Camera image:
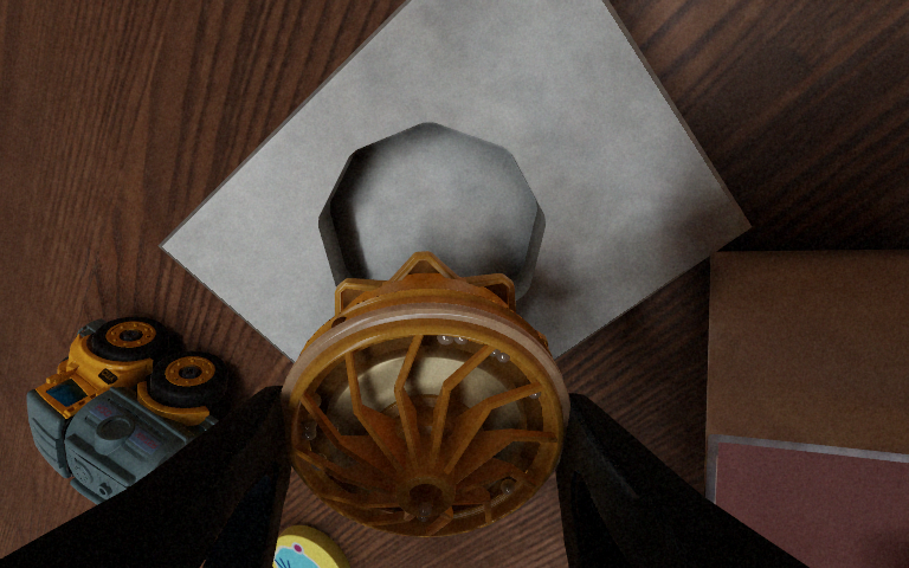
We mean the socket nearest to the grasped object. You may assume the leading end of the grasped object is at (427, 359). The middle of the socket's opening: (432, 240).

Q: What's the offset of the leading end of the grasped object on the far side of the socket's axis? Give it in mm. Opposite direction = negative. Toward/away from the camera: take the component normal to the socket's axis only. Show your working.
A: Leading end at (427, 359), socket at (432, 240)
Gap along the axis ≈ 17.3 mm
Pushed straight in, it lands at (430, 321)
Its miss has a component of 80.7 px away from the camera
Scale that way ≈ 3.85 px/mm
Offset = 80.7 / 3.85 = 21.0 mm
Answer: 21.0
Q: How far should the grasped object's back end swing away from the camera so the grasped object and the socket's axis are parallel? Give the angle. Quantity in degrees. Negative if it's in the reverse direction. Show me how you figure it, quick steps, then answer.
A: If it were straight, the grasped object would be seen about 33° from end-on
It's seen about 35° from end-on
Its back end leans 35 - 33 = 2° away from the camera, so its leading end points towards the camera
Answer: -2
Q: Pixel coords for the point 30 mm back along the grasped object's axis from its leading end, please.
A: (423, 466)
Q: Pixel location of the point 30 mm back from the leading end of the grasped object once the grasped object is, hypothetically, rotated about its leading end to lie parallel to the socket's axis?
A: (421, 460)
